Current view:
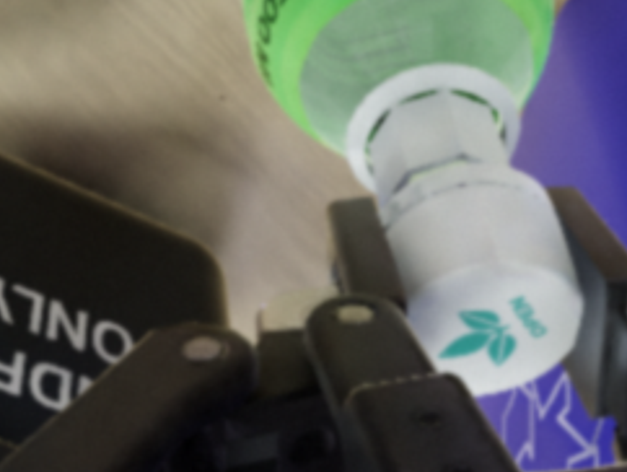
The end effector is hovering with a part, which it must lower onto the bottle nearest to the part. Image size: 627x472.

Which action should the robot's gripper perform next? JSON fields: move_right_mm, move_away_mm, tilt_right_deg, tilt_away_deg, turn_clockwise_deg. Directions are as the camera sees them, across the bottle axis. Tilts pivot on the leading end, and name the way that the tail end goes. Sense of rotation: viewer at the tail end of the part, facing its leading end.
{"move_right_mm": -0.5, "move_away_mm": 6.1, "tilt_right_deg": 0, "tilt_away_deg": 0, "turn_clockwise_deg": 0}
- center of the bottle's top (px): (452, 210)
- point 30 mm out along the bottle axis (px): (485, 347)
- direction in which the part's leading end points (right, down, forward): [-0.03, -0.60, 0.80]
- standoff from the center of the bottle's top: 12.1 mm
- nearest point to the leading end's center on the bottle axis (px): (464, 261)
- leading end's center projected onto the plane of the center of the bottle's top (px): (448, 183)
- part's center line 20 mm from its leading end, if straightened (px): (484, 332)
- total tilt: 0°
